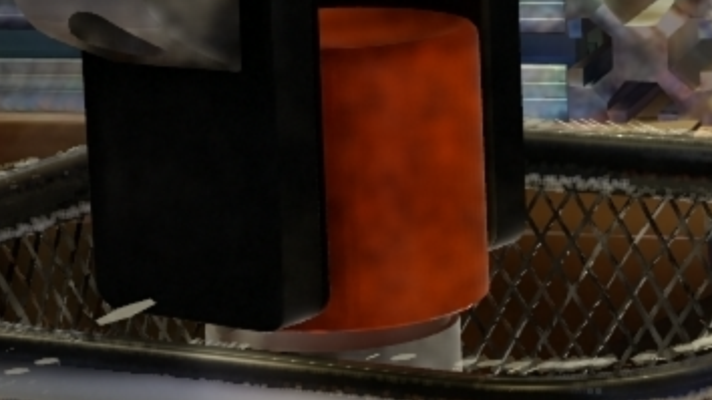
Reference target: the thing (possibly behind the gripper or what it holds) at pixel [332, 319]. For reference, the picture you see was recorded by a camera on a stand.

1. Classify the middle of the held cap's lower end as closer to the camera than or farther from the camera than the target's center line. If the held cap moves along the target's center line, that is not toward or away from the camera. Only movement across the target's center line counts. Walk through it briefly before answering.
Lower end at (341, 294), target at (332, 319)
Gap along the axis ≈ 3.1 mm
Pushed straight on, it lands at (343, 327)
Its miss has a component of 7.9 px closer to the camera
Scale that way ≈ 2.61 px/mm
Offset = 7.9 / 2.61 = 3.0 mm
Answer: closer

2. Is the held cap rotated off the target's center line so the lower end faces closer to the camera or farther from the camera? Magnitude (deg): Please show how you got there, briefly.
If it were straight, the held cap would be seen about 77° from end-on
It's seen about 76° from end-on
Its back end leans 77 - 76 = 1° closer to the camera, so its lower end points farther from the camera
Answer: farther, 1°
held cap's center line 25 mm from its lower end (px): (330, 28)
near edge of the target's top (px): (334, 352)
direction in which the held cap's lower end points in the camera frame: [0.03, 0.98, 0.18]
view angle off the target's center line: 76°
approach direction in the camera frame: [0.03, 0.99, 0.17]
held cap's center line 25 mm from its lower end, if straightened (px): (330, 28)
